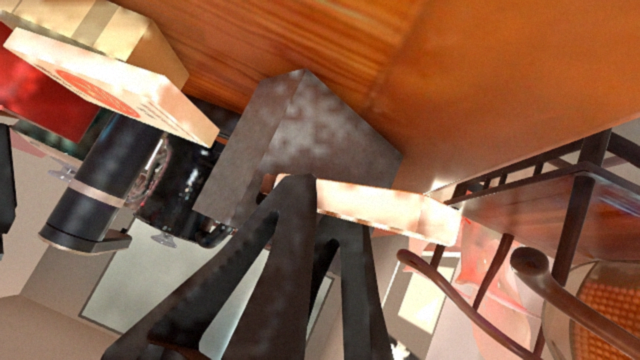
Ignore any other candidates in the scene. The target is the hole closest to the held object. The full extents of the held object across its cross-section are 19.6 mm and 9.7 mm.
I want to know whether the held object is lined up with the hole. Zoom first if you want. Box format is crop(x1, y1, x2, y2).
crop(180, 20, 440, 280)
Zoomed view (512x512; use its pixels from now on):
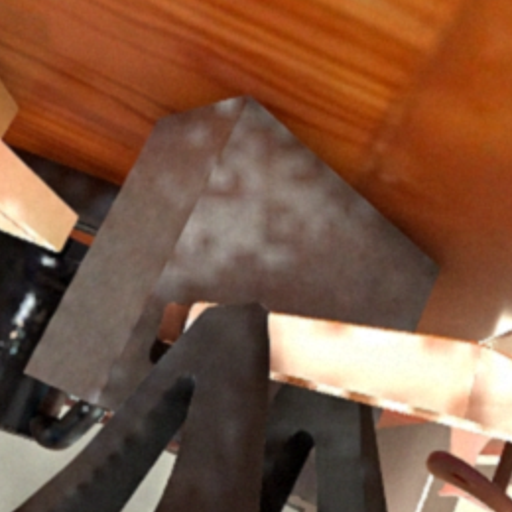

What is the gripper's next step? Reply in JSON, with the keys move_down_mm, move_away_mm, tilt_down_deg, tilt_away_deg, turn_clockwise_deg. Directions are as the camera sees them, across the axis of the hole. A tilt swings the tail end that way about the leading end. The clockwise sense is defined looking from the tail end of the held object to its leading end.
{"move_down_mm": 4.0, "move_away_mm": 5.5, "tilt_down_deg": 0, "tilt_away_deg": -1, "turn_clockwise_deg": 10}

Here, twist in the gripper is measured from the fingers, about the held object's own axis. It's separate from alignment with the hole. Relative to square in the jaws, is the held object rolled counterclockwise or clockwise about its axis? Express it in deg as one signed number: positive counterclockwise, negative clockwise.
11

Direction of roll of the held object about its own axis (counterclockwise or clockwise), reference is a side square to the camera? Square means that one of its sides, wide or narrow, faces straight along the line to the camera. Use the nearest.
Clockwise
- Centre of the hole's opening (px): (203, 353)
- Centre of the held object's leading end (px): (196, 332)
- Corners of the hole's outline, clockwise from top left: (175, 298), (256, 348), (230, 404), (145, 359)
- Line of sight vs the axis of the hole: 33°
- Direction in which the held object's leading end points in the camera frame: [-0.63, -0.09, 0.77]
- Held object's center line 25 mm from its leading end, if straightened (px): (271, 347)
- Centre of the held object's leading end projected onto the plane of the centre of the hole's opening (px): (186, 330)
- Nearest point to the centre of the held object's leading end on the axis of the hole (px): (214, 356)
